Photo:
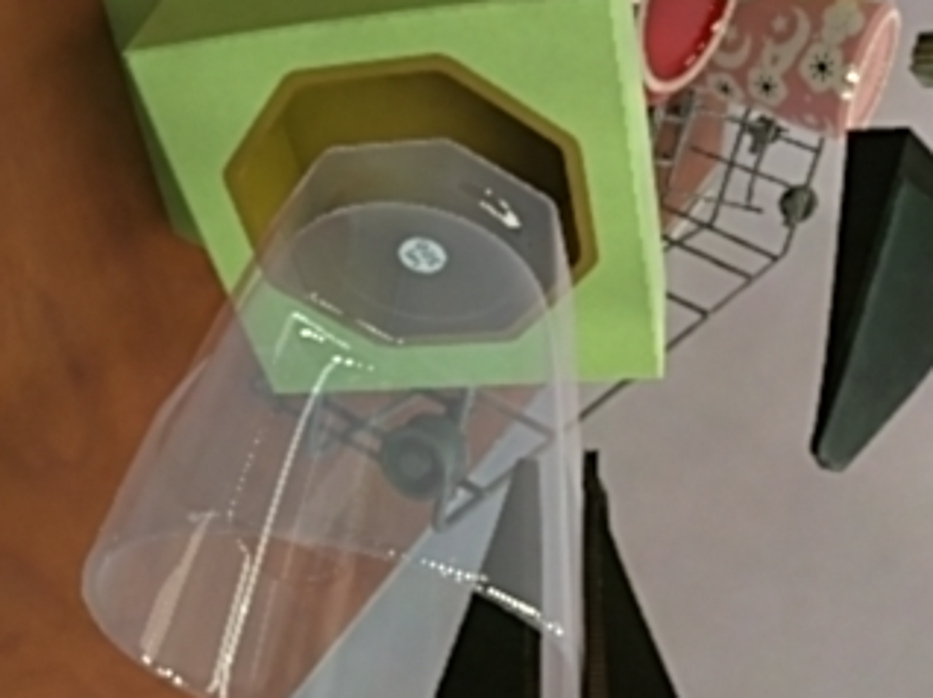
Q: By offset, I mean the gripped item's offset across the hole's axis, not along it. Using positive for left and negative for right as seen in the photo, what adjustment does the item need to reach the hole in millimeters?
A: +5 mm
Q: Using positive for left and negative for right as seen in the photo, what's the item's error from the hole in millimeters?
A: -5 mm
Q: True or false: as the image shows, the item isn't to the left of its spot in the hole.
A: True
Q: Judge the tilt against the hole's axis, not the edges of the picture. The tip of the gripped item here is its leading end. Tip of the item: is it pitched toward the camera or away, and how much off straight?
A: Toward, 4°
